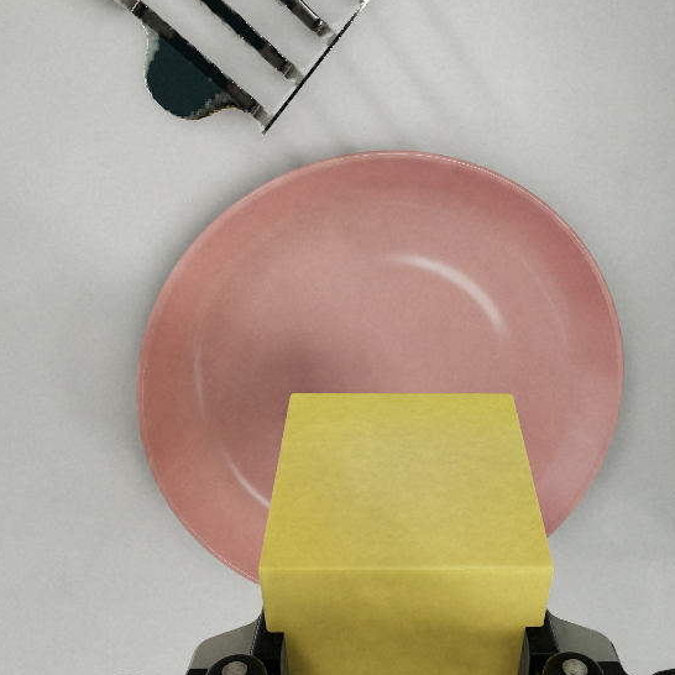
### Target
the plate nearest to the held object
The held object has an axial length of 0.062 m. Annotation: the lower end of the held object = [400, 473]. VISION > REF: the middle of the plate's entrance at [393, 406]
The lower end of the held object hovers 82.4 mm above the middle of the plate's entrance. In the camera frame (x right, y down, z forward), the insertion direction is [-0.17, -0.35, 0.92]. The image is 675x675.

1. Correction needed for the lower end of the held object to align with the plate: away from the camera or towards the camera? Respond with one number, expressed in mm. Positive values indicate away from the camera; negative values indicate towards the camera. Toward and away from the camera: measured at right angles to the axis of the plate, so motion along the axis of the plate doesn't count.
+16
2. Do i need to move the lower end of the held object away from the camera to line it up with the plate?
yes
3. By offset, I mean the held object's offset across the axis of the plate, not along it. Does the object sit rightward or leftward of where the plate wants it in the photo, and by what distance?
Leftward, 5 mm
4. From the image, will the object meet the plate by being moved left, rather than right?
No
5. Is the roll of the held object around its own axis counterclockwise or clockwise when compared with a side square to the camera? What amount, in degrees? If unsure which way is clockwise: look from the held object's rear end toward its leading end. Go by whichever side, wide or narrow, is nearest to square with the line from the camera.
clockwise, 2 degrees
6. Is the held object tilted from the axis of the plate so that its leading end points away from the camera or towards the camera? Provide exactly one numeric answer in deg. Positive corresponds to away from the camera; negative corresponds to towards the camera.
-11
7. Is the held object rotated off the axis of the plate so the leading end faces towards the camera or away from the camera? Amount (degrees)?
towards, 11 degrees
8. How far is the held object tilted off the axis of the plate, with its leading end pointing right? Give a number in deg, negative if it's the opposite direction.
+12
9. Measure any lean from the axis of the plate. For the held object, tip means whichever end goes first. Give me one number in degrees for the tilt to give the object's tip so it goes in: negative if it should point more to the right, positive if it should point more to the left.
+12°
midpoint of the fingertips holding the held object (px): [402, 575]
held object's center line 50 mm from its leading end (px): [403, 616]
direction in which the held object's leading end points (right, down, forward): [-0.03, -0.57, 0.82]
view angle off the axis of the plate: 24 degrees
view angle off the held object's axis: 42 degrees
